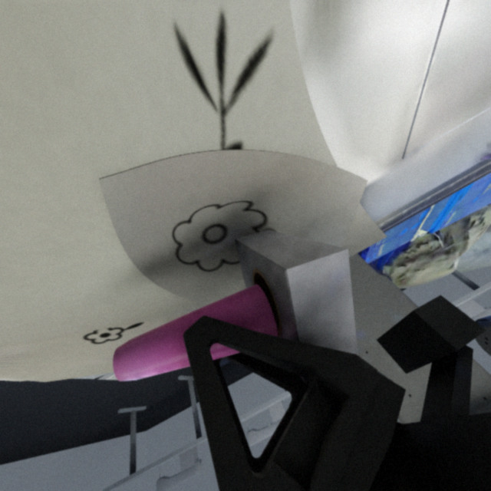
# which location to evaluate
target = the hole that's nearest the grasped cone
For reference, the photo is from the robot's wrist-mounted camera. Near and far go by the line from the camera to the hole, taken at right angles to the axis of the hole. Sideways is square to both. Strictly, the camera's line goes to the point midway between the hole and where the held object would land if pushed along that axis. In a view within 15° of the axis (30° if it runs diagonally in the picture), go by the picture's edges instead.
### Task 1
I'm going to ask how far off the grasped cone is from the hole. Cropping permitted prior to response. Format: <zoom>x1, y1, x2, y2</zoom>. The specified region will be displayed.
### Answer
<zoom>80, 160, 360, 440</zoom>
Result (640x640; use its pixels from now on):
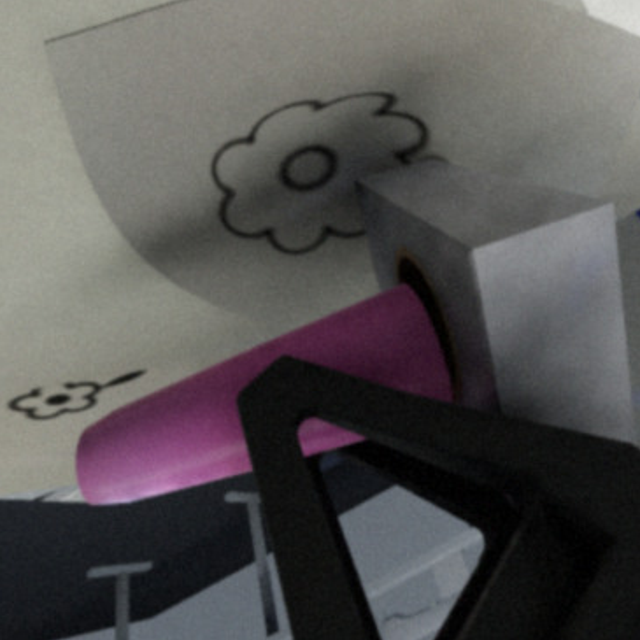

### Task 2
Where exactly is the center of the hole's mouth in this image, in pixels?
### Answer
(424, 321)

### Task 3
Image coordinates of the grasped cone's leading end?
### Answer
(422, 347)

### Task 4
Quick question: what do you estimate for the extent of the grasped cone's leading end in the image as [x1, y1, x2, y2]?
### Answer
[399, 282, 453, 416]

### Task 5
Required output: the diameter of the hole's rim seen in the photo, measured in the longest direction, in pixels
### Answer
142

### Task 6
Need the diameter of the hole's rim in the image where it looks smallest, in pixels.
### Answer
33

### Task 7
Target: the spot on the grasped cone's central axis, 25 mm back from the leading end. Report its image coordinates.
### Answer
(336, 377)

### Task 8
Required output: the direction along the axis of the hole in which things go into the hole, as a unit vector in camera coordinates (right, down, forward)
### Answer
[0.93, -0.27, 0.24]

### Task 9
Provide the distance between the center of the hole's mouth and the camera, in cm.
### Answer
13.4 cm

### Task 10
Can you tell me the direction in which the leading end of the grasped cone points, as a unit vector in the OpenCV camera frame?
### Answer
[0.94, -0.25, 0.23]

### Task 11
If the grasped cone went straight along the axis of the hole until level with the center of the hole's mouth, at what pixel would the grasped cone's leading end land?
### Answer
(432, 343)
